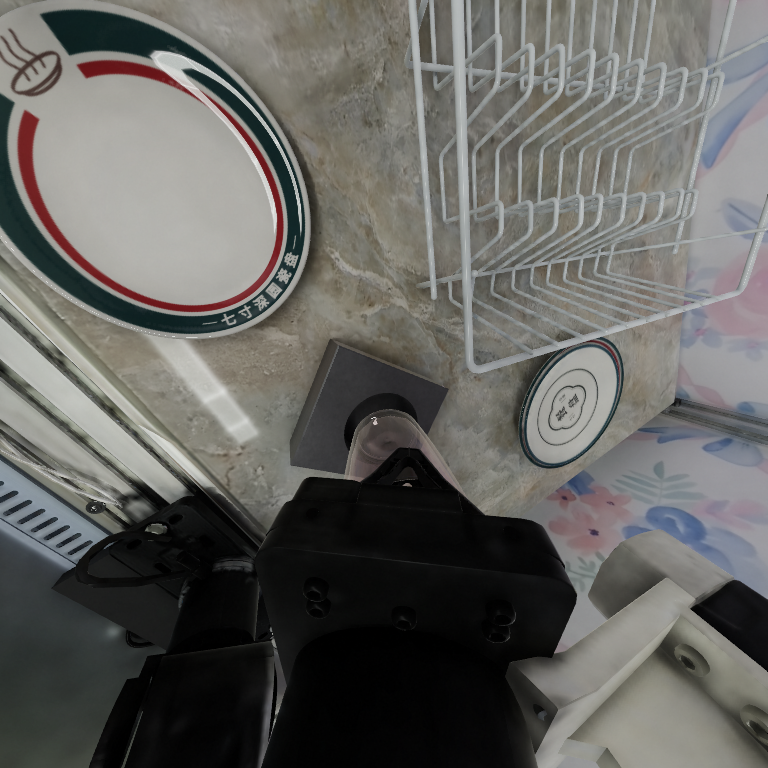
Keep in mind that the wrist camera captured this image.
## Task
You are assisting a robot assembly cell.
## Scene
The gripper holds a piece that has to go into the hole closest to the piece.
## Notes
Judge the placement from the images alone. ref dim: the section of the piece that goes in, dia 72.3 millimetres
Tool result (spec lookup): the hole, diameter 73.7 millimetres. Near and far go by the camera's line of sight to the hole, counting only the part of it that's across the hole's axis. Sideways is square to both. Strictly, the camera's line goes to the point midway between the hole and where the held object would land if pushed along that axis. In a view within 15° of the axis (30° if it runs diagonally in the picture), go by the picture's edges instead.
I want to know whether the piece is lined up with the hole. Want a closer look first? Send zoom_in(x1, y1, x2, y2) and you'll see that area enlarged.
zoom_in(330, 360, 480, 510)
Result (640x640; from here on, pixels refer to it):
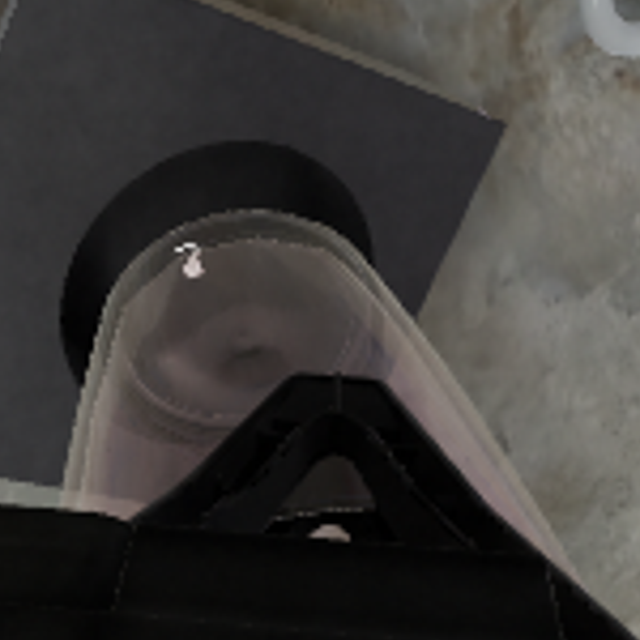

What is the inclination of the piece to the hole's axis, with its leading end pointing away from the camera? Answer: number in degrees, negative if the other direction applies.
0

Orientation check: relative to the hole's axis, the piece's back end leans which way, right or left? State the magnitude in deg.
Left, 16°

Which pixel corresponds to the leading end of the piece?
[242, 327]

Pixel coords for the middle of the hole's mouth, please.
[224, 298]

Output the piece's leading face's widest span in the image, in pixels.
281 px

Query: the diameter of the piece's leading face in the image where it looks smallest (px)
224 px

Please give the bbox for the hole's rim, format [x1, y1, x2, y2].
[61, 141, 373, 444]

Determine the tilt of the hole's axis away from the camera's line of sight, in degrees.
33°

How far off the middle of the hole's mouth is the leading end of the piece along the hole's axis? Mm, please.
7.6 mm

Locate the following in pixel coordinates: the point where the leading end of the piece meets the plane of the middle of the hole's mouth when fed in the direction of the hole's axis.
[230, 311]
